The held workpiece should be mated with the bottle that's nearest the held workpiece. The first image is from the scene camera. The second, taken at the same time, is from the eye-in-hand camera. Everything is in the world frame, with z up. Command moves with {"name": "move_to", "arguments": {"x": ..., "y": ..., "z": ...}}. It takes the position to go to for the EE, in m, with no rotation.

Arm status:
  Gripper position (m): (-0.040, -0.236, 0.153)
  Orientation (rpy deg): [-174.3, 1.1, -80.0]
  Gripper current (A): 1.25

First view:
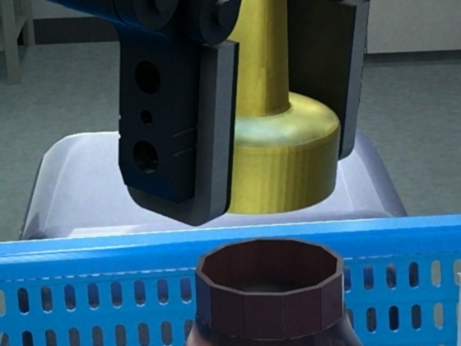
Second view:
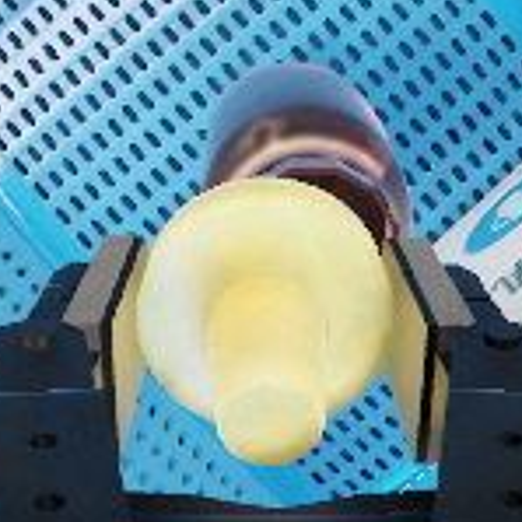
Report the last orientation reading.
[-174.3, 1.1, -80.0]
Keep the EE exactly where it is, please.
{"name": "move_to", "arguments": {"x": -0.040, "y": -0.236, "z": 0.153}}
